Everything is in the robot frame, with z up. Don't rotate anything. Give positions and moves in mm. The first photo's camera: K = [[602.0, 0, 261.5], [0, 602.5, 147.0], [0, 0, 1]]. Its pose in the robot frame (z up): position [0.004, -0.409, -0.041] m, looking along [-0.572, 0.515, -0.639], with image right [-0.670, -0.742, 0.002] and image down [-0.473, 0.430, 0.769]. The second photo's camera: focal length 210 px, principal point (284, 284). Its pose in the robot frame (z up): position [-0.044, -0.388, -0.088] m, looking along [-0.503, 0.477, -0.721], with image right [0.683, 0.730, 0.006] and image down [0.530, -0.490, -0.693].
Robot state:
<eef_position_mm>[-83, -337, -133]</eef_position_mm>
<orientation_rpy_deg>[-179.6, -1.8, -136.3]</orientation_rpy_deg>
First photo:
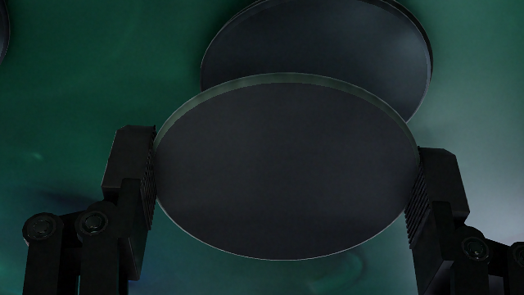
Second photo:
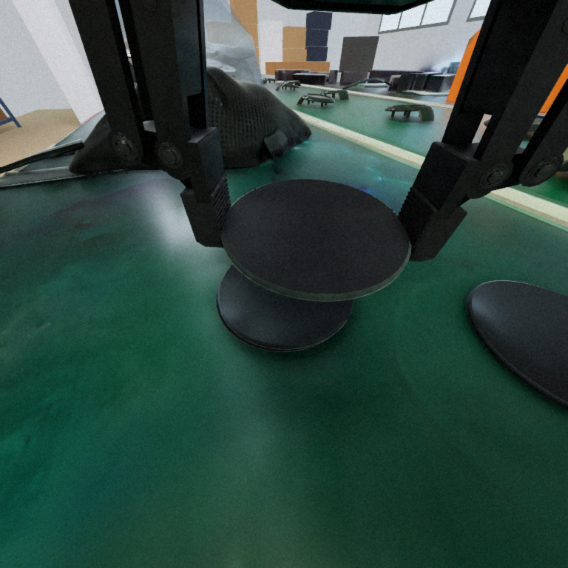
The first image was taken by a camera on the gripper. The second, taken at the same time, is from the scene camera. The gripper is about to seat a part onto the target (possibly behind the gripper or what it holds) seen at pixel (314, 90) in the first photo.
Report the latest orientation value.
[-179.6, -1.8, -136.3]
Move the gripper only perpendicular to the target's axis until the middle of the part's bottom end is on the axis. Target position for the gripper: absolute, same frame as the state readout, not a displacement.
[-92, -342, -133]
